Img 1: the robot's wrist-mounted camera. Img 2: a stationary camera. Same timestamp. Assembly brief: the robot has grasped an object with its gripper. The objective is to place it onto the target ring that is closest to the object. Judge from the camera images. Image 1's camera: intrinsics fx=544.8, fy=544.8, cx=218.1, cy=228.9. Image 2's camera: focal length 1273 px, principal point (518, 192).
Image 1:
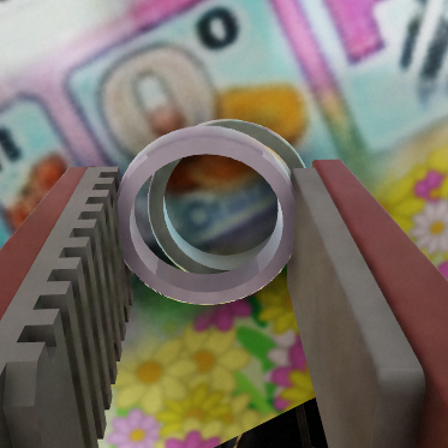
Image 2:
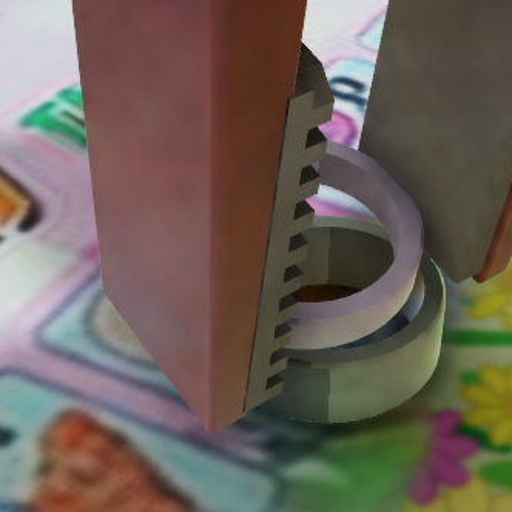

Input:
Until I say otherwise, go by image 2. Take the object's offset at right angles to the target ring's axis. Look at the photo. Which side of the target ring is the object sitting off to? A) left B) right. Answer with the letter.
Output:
A
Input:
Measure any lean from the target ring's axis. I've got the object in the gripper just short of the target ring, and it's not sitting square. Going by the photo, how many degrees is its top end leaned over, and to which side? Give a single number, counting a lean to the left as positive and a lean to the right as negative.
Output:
-5°
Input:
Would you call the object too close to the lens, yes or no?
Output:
Yes
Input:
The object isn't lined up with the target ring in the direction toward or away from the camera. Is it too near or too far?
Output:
Too near
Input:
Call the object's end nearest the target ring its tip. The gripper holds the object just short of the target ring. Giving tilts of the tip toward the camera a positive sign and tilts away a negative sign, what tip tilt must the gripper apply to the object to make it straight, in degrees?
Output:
+12°
